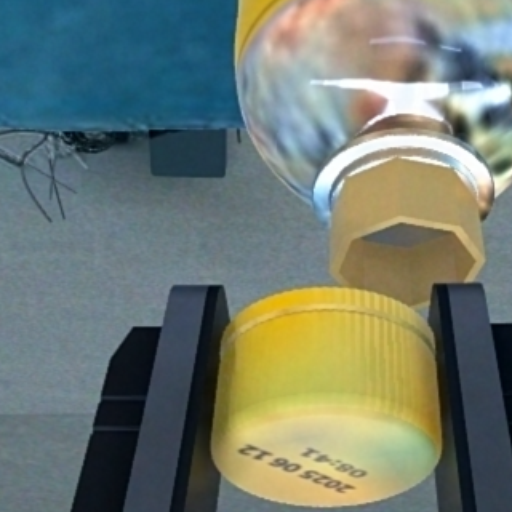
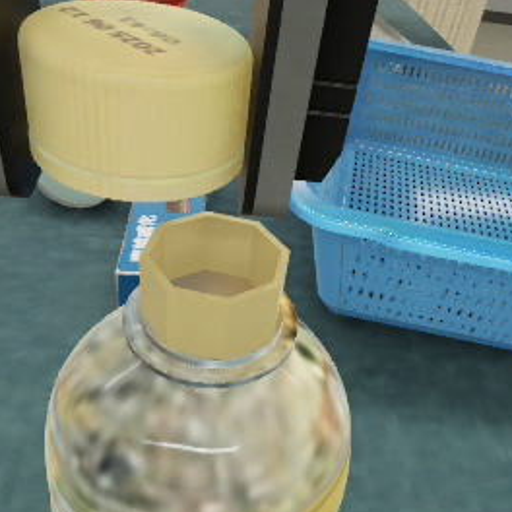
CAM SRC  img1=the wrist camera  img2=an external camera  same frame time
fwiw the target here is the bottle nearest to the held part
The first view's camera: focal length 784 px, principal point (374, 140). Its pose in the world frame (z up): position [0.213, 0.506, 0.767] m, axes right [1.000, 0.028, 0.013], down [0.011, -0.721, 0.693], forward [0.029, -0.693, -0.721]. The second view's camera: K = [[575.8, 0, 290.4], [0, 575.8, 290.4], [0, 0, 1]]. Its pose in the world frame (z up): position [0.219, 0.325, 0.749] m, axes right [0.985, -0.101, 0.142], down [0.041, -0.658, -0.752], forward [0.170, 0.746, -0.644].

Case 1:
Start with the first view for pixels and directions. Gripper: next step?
Shift the held part 12.1 mm right and 3.3 mm away from the camera. Then push it straight on.
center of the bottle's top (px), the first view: (407, 266)
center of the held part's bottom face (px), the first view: (329, 349)
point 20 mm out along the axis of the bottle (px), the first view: (413, 378)
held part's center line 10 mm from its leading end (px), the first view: (327, 414)
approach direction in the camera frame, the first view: [-0.01, -0.69, 0.72]
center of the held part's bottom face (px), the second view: (142, 147)
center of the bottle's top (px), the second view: (217, 253)
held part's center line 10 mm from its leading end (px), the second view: (141, 82)
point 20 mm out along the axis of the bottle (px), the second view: (225, 144)
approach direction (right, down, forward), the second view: [-0.14, 0.75, 0.64]
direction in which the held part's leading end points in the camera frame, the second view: [-0.15, 0.75, 0.64]
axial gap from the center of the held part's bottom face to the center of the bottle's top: 17.0 mm
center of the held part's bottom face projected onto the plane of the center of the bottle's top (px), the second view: (144, 239)
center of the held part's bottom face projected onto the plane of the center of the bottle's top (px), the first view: (332, 255)
